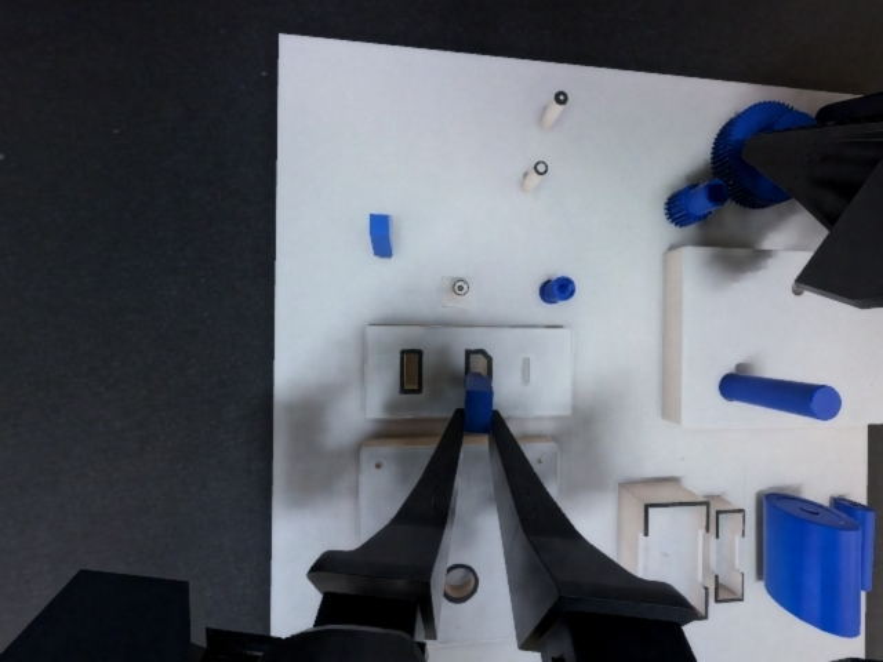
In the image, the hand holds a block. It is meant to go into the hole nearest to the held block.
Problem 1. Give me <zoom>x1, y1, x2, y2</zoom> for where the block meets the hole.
<zoom>380, 340, 520, 480</zoom>
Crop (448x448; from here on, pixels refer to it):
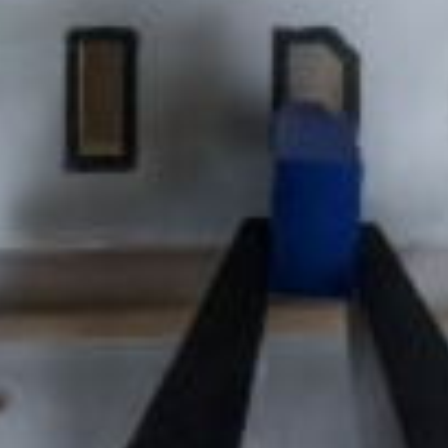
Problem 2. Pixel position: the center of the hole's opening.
x=315, y=96
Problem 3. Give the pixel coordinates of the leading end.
x=305, y=147
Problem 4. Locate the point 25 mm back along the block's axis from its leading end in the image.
x=313, y=224
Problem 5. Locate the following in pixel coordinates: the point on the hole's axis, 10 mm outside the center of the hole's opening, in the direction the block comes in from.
x=329, y=105
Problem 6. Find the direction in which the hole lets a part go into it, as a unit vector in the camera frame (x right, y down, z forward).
[-0.09, 0.00, 1.00]
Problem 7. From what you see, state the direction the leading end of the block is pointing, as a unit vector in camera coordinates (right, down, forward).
[0.08, -0.23, 0.97]
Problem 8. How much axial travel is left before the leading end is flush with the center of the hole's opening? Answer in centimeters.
Hard to tell from this far: probably 0.00 to 1.00 cm. A closer look would settle it.
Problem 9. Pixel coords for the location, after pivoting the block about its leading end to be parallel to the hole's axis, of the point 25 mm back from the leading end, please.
x=344, y=185
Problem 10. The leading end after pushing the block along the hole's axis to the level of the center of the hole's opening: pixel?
x=302, y=144
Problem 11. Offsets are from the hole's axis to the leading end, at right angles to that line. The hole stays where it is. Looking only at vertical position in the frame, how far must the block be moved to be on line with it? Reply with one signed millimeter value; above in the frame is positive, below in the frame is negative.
+8.2 mm
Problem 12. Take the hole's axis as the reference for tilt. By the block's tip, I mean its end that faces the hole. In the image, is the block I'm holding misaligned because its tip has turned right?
Yes
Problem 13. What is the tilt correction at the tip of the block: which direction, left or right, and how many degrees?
Left, 9.4°
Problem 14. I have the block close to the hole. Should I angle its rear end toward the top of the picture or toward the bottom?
Top
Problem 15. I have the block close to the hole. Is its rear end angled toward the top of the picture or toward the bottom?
Bottom
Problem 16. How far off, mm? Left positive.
2.4 mm
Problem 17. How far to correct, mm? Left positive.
-2.4 mm
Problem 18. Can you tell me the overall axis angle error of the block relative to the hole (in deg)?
16.2°
